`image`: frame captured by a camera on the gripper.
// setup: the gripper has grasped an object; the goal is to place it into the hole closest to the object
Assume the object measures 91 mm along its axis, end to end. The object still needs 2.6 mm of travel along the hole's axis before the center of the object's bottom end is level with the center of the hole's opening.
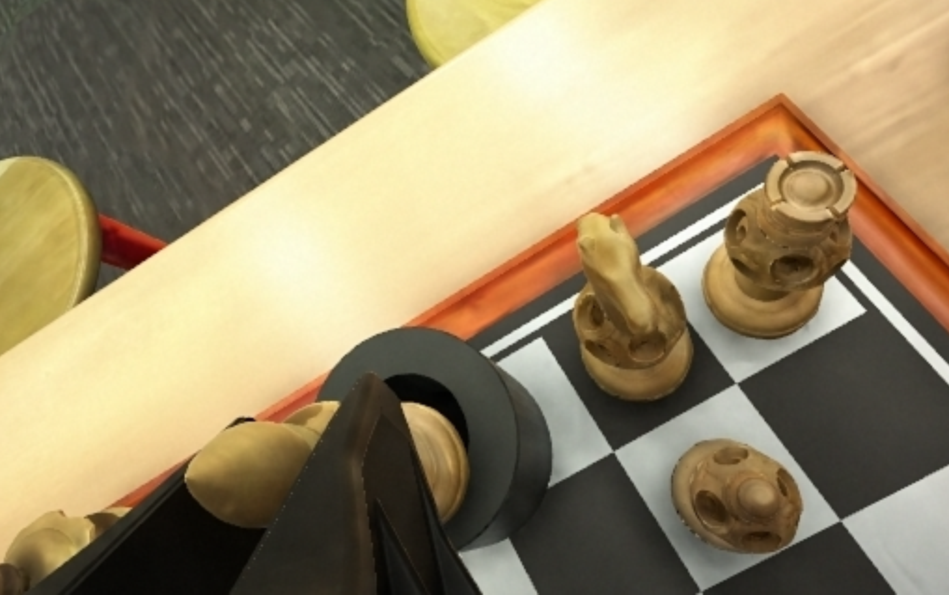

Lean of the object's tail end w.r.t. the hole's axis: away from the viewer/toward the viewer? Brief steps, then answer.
Leading end at (408,466)
50 mm back along its center line: (320,475)
If it were straight, that would be at (316,455)
The difference has a component of 7.4 px toward the viewer
At about 5.04 px/mm, that's 7.4 / 5.04 = 1.5 mm
Its tail end leans asin(1.5 / 50) = 2° that way, so its leading end points away from the viewer
So: Toward
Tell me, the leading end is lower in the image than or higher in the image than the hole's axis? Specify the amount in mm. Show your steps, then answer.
Leading end at (408,466), hole at (406,437)
Gap along the axis ≈ 2.6 mm
Pushed straight in, it lands at (412,467)
Its miss has a component of 28.9 px toward the bottom of the picture
Scale that way ≈ 4.25 px/mm
Offset = 28.9 / 4.25 = 6.8 mm
So: Lower, 6.8 mm
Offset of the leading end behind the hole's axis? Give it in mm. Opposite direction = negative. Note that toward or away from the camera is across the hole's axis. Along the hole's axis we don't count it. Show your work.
Leading end at (408,466), hole at (406,437)
Gap along the axis ≈ 2.6 mm
Pushed straight in, it lands at (412,467)
Its miss has a component of 9.8 px toward the viewer
Scale that way ≈ 3.83 px/mm
Offset = 9.8 / 3.83 = 2.6 mm
So: -2.6
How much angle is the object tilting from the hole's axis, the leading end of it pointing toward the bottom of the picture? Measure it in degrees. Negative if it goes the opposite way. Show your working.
Leading end at (408,466)
50 mm back along its center line: (320,475)
If it were straight, that would be at (316,455)
The difference has a component of 18.9 px toward the bottom of the picture
At about 5.99 px/mm, that's 18.9 / 5.99 = 3.2 mm
Its tail end leans asin(3.2 / 50) = 4° that way, so its leading end points toward the top of the picture
So: -4
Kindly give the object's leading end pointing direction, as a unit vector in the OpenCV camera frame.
[0.35, 0.29, 0.89]
